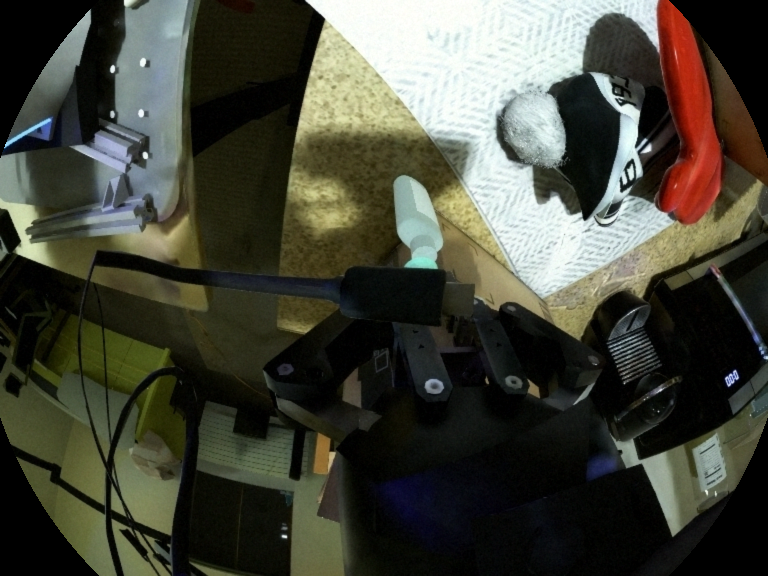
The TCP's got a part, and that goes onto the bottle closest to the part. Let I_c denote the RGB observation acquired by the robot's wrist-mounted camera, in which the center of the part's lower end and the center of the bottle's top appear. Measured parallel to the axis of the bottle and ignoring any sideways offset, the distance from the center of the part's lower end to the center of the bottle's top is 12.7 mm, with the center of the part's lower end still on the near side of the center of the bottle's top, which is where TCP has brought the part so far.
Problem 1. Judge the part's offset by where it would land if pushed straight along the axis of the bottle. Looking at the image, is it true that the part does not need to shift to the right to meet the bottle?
No
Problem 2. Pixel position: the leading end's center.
[420, 270]
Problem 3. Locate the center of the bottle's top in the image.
[424, 256]
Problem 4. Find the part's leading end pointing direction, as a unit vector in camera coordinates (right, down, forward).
[-0.02, -0.73, 0.68]
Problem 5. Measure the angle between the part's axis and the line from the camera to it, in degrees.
44°
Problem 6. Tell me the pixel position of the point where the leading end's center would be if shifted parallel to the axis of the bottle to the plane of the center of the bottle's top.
[418, 257]
